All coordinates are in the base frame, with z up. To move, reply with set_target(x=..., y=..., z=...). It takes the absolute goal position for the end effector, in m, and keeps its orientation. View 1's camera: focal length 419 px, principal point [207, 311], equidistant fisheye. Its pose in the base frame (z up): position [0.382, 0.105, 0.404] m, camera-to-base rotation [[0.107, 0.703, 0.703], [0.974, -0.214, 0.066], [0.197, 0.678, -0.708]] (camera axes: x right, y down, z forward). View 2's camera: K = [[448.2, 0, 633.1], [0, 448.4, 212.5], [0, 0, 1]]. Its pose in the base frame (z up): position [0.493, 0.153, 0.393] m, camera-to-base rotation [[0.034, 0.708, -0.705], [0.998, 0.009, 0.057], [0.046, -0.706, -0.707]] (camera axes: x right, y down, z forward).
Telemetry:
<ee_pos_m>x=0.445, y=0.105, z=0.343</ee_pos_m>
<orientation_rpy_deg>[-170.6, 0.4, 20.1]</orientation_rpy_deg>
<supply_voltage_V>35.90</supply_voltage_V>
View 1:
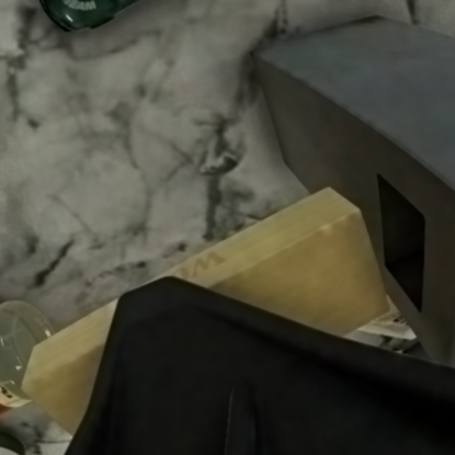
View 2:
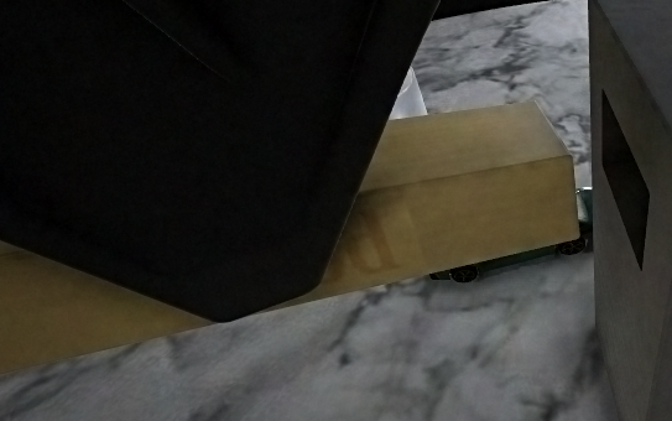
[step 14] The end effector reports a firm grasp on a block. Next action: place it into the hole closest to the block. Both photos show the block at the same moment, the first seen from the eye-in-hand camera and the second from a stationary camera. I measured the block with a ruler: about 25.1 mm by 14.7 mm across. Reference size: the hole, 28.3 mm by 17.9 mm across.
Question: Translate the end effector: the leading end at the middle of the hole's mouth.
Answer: set_target(x=0.447, y=0.116, z=0.342)
